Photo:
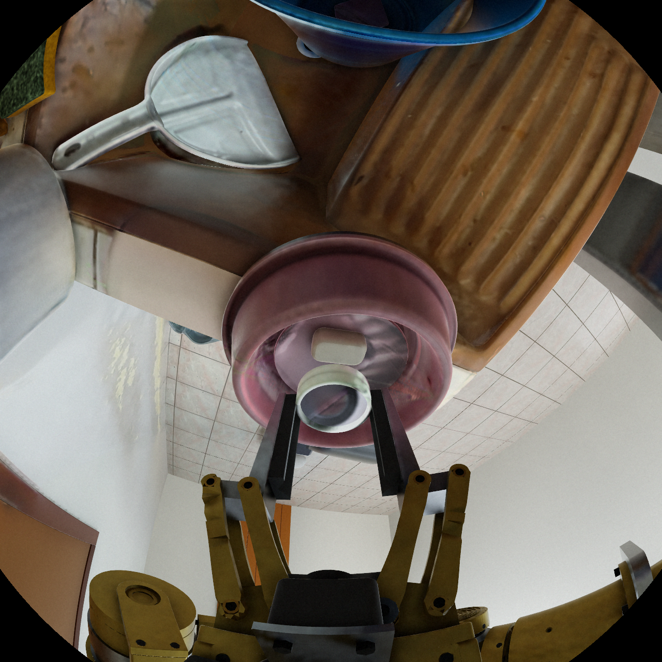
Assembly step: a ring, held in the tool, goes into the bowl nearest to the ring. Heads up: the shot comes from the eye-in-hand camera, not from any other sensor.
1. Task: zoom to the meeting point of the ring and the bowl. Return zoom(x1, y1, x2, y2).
zoom(140, 150, 520, 530)
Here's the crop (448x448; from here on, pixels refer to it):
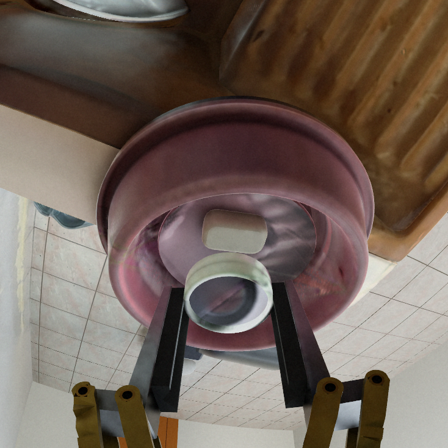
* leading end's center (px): (228, 285)
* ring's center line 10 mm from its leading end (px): (228, 297)
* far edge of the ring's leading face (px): (230, 313)
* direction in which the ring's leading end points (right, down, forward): [0.00, -0.51, 0.86]
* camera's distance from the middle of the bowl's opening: 20.9 cm
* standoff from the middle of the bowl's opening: 9.8 mm
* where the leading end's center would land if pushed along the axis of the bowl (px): (228, 272)
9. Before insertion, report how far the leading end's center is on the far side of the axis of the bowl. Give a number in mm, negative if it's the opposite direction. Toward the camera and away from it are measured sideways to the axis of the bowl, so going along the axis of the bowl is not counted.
-19.1
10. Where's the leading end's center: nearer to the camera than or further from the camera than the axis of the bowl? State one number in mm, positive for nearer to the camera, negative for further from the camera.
19.1
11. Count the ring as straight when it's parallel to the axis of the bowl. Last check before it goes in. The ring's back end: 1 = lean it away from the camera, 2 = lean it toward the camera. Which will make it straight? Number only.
1
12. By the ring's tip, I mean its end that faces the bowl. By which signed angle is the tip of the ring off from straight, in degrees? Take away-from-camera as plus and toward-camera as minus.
+7°
